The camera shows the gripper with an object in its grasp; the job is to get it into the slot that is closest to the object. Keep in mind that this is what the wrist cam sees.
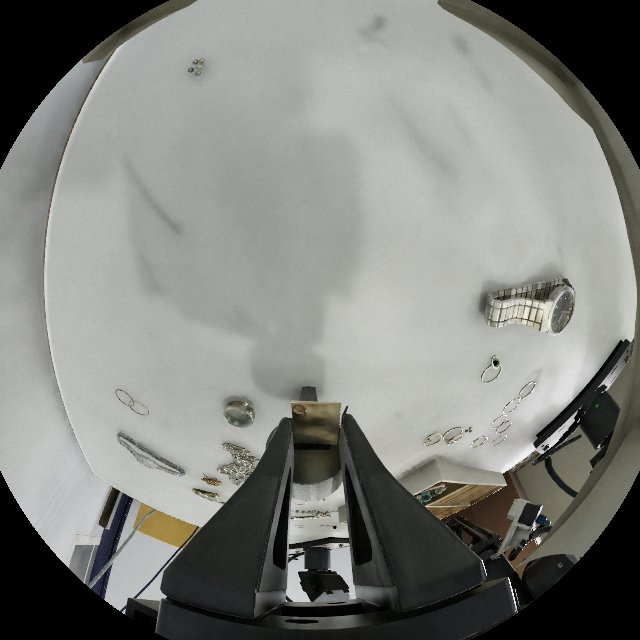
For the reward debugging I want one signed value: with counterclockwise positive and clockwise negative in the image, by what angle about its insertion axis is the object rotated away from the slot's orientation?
-5°

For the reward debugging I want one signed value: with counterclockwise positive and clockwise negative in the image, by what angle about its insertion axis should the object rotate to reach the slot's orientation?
5°

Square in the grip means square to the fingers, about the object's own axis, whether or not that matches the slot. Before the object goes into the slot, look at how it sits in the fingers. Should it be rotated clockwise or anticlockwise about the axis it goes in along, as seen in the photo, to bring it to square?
It should be rotated anticlockwise.

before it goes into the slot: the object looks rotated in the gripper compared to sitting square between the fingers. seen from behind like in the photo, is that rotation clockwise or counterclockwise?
clockwise

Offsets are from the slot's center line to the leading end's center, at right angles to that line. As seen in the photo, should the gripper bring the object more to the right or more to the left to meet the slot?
It should bring it more to the left.

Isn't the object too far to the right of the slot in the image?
Yes

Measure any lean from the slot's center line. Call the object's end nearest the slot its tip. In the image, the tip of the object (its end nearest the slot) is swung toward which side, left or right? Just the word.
right

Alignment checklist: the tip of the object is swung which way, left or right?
right

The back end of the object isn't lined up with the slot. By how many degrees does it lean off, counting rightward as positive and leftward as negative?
-3°

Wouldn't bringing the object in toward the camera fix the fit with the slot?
Yes

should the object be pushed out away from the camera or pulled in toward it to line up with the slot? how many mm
pulled in toward the camera, 1 mm
